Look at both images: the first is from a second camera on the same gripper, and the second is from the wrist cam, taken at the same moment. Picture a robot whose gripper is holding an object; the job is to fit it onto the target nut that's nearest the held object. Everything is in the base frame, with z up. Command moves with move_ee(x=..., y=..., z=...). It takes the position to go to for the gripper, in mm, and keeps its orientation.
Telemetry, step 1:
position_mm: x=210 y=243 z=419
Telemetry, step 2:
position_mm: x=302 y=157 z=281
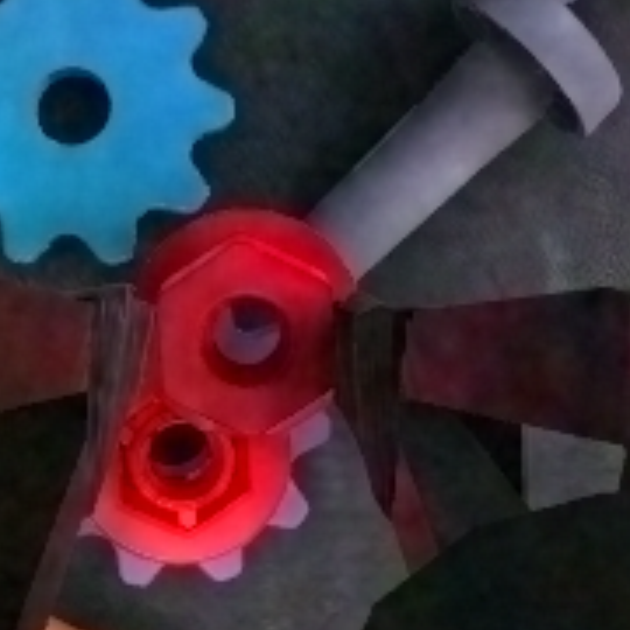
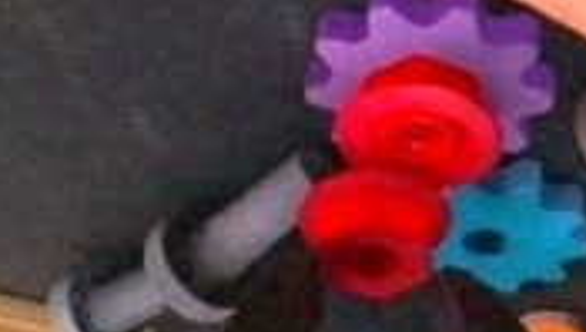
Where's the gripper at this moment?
x=302 y=157 z=281

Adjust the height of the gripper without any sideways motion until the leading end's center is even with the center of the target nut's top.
move_ee(x=302, y=157, z=276)

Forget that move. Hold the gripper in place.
move_ee(x=302, y=157, z=281)
